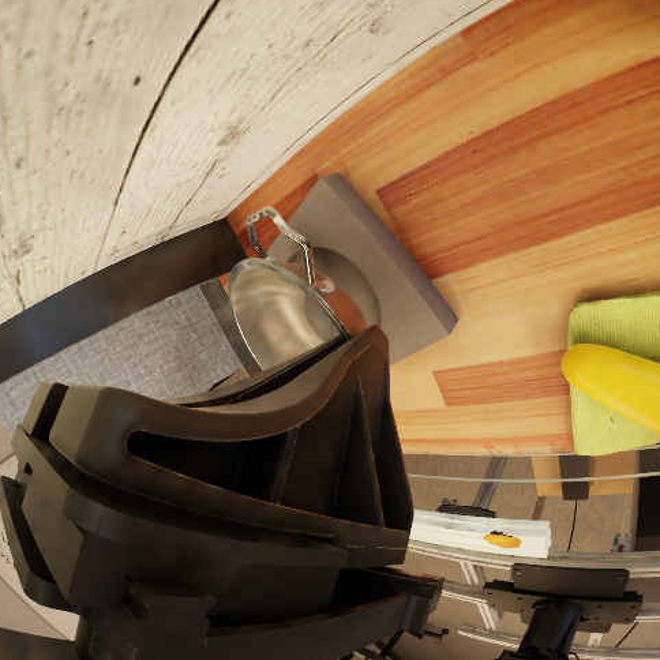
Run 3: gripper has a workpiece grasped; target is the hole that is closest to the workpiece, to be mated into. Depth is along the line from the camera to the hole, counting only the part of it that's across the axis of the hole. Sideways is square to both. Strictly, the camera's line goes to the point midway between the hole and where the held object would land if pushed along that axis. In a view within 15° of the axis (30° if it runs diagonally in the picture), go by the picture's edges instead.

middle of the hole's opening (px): [326, 305]
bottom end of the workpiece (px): [330, 321]
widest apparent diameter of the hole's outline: 123 px
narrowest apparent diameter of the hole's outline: 86 px
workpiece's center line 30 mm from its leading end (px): [288, 353]
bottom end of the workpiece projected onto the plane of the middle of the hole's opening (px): [362, 295]
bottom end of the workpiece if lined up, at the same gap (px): [294, 329]
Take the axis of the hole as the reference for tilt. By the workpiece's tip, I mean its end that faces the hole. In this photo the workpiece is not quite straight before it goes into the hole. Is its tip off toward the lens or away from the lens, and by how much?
Toward the lens, 9.6°
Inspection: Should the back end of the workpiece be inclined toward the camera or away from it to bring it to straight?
The back end should be inclined 9.6° toward the camera.
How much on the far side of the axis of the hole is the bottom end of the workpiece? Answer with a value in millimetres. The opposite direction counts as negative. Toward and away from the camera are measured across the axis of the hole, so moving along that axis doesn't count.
-29
